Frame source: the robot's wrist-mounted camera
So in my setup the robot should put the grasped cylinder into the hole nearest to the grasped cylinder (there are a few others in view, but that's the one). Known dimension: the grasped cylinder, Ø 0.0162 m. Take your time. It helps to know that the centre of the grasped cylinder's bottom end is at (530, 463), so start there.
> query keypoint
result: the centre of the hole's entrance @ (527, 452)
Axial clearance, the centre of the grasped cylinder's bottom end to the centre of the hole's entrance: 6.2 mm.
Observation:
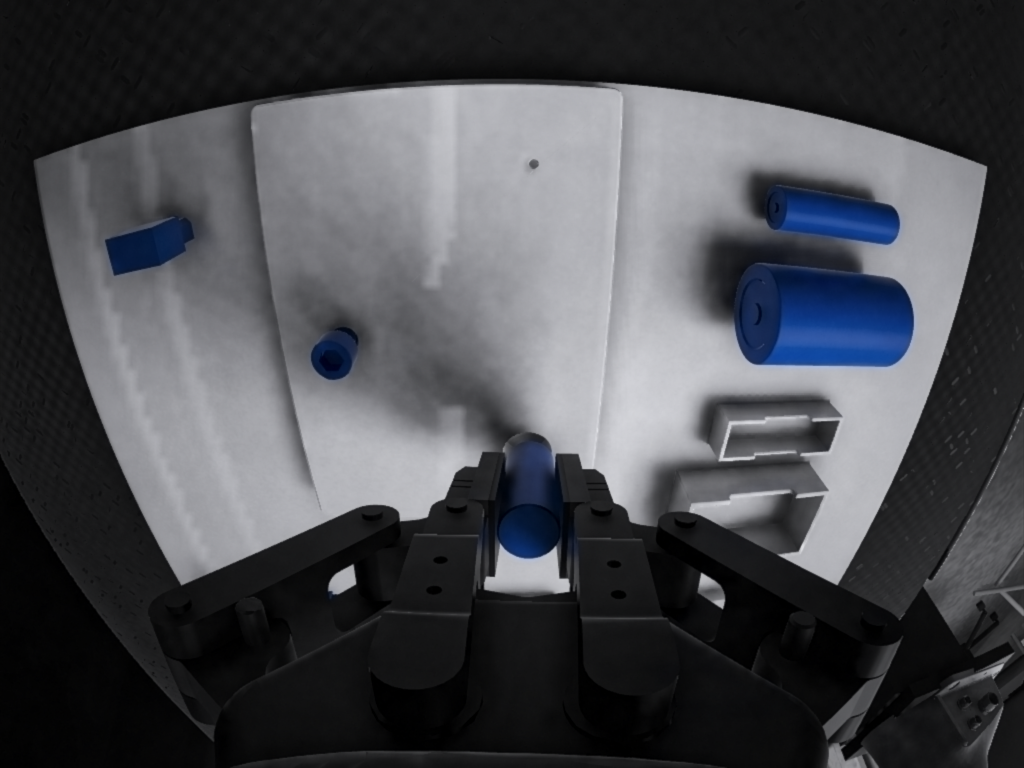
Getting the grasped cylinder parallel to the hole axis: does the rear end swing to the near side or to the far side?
Far side
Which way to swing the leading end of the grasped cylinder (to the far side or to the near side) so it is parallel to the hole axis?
Near side
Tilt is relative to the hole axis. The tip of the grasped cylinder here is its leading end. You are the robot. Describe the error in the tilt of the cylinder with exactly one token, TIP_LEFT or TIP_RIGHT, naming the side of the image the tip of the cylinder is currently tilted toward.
TIP_RIGHT
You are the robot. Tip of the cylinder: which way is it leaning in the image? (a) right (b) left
a
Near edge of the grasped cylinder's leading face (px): (528, 440)
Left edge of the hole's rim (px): (503, 454)
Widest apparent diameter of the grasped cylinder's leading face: 48 px
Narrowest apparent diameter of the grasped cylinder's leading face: 44 px
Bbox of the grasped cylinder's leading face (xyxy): [506, 440, 553, 484]
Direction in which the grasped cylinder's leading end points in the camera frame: [0.04, -0.22, 0.98]
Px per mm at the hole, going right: 2.9
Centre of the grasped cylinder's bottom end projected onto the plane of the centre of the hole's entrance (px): (529, 452)
